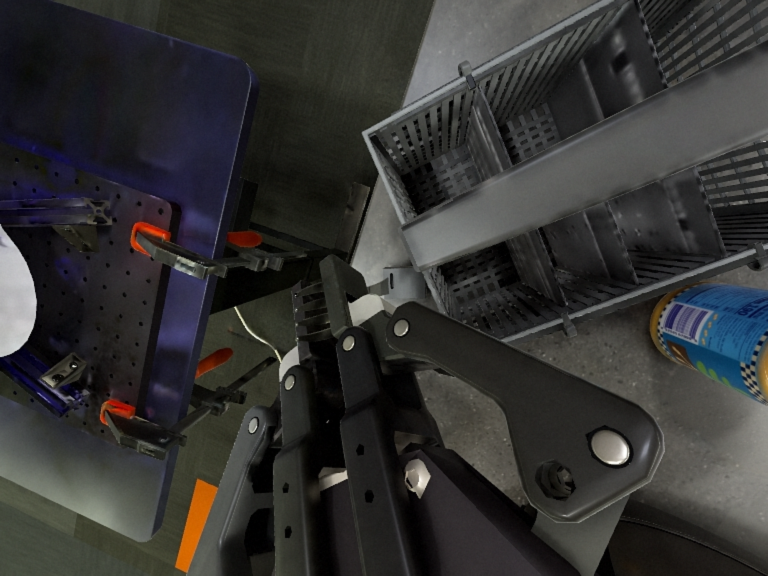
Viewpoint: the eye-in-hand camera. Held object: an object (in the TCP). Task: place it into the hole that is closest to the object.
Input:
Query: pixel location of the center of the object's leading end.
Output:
(387, 285)
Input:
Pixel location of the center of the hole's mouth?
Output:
(391, 281)
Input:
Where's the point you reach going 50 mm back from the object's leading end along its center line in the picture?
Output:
(375, 289)
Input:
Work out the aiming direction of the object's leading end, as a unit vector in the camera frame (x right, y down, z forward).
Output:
[0.18, -0.06, 0.98]
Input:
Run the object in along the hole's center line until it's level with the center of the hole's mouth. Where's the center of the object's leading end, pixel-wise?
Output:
(392, 281)
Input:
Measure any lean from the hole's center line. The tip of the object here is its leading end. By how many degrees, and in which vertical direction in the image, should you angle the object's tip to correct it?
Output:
5° up
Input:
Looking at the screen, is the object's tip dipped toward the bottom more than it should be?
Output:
Yes
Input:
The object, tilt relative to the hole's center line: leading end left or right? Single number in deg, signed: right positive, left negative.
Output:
1
